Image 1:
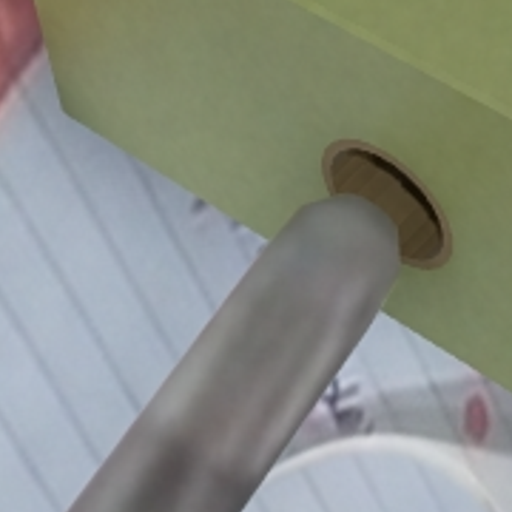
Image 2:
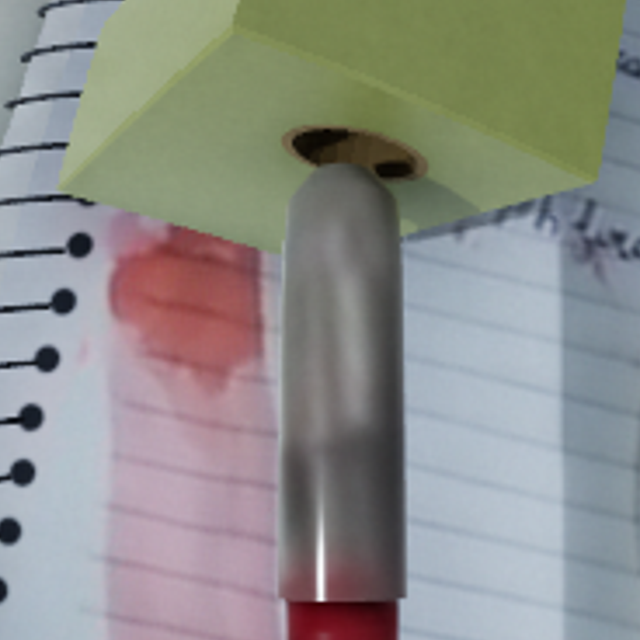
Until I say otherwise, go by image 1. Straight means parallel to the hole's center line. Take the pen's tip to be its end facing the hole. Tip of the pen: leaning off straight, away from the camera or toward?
Toward

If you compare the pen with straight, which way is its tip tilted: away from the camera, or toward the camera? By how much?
Toward the camera, 6.5 degrees

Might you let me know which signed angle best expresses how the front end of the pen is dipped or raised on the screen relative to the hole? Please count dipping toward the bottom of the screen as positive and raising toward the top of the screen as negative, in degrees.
-9.2°

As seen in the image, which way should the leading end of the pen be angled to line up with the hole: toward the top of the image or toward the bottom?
bottom
